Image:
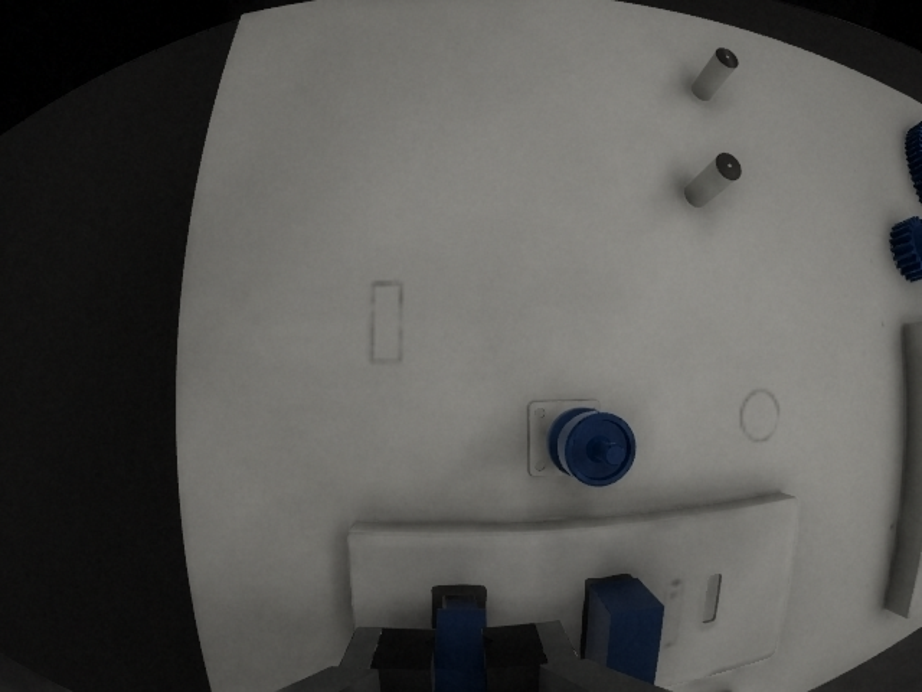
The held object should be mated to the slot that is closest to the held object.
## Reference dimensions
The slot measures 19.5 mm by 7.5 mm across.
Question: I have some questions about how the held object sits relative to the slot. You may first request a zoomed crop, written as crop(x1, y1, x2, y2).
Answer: crop(350, 502, 540, 692)
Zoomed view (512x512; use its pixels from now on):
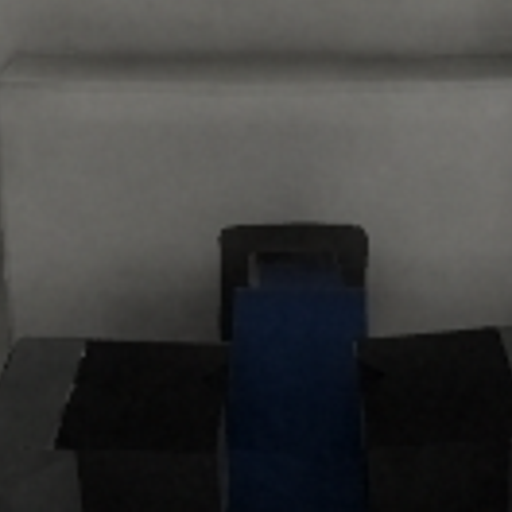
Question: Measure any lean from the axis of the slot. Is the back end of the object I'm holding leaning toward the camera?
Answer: Yes.
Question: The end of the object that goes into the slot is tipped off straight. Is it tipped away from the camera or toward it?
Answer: away
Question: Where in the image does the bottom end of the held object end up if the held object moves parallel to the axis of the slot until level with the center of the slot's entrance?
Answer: (298, 343)
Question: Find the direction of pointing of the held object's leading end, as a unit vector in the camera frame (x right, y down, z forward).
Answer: [0.00, 0.20, 0.98]
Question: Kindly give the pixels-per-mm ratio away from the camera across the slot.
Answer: 9.5
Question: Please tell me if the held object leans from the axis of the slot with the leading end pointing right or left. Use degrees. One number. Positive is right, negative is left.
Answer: +0.3
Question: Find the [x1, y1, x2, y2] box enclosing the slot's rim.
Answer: [248, 250, 337, 435]
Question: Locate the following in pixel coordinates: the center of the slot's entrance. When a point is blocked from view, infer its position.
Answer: (294, 347)
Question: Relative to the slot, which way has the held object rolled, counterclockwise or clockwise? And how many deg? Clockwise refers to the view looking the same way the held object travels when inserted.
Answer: Clockwise, 1.3°
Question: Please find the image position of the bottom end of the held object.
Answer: (298, 360)
